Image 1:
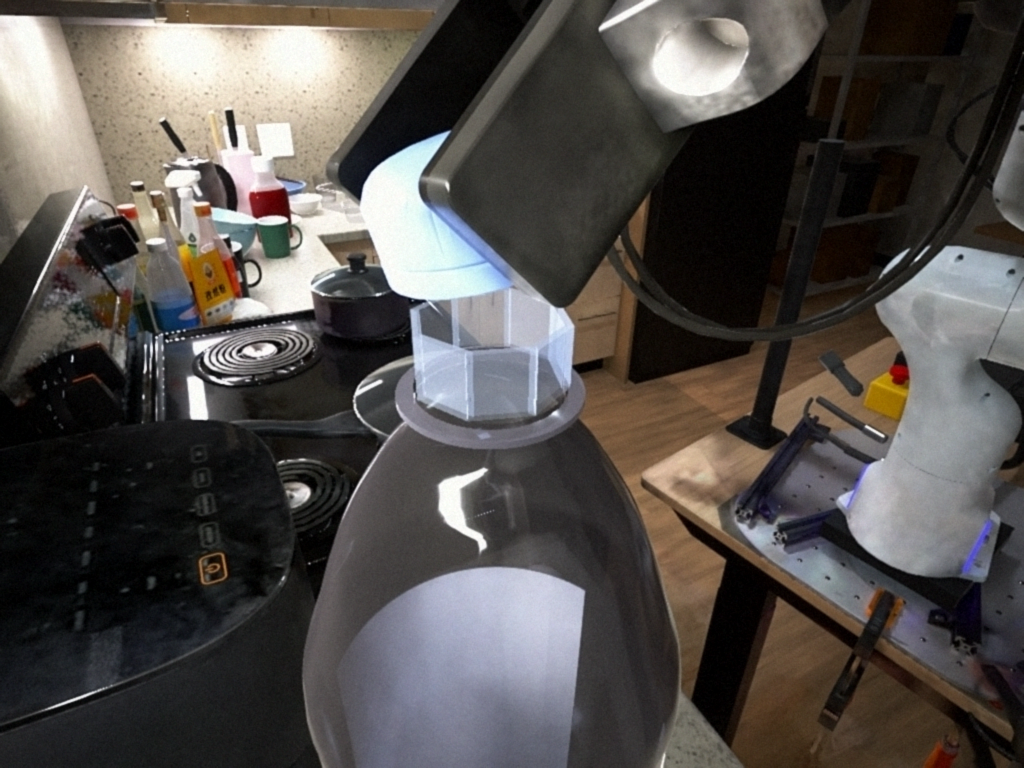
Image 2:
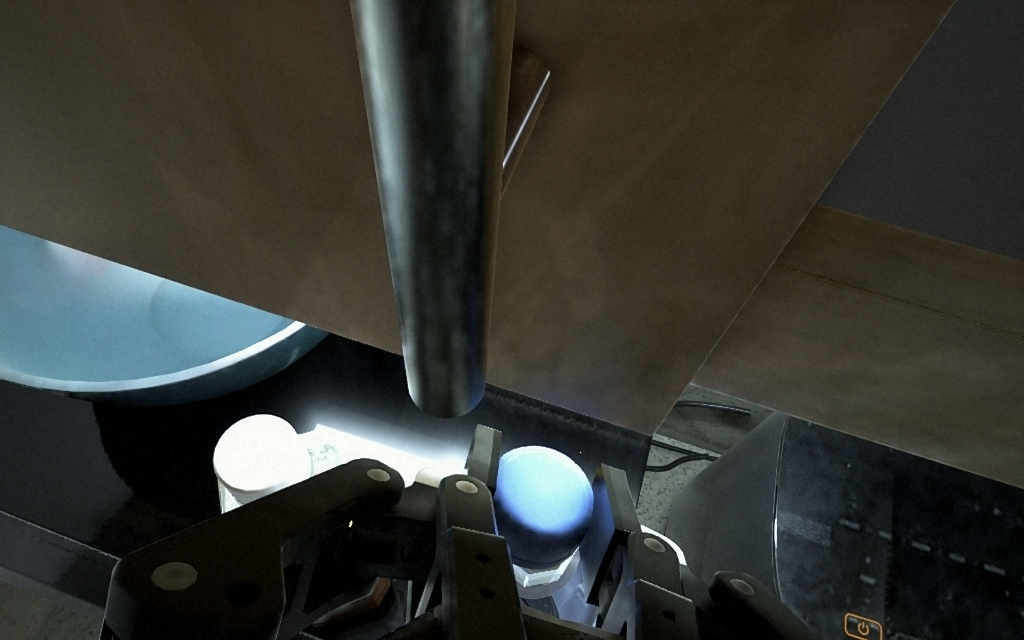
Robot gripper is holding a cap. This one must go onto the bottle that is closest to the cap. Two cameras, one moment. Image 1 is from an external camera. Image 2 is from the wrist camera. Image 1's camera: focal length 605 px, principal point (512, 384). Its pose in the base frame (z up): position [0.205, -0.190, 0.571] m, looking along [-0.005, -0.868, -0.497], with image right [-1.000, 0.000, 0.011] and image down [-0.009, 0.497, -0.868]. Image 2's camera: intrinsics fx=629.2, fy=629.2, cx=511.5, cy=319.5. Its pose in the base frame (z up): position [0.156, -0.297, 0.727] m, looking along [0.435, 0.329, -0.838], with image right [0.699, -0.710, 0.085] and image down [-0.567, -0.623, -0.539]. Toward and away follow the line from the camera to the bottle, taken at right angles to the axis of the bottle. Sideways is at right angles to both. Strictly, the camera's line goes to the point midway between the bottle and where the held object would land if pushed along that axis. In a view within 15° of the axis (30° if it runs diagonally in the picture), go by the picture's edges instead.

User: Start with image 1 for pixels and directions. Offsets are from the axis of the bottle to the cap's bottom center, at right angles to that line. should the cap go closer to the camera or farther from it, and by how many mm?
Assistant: farther from the camera, 4 mm
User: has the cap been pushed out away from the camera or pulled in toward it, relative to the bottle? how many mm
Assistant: pulled in toward the camera, 4 mm
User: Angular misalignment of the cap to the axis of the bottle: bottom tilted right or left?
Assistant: right
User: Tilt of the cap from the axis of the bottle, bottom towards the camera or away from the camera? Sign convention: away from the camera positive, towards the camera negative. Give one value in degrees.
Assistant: 3
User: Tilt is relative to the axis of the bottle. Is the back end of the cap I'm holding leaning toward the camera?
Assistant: Yes.
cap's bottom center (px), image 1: (495, 247)
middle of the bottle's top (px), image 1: (489, 317)
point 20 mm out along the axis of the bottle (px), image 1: (488, 188)
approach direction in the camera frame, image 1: [-0.01, 0.87, 0.50]
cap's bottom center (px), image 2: (530, 515)
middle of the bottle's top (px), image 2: (536, 532)
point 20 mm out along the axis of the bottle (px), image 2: (545, 514)
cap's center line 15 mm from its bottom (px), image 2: (544, 488)
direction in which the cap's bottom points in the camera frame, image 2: [-0.23, 0.71, 0.67]
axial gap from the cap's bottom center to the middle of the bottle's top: 12 mm
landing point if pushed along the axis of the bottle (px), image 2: (526, 527)
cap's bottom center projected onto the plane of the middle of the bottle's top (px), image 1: (495, 326)
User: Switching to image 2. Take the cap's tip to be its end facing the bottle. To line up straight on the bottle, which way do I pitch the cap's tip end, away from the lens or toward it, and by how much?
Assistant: Away from the lens, 16°
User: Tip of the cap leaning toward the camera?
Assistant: Yes
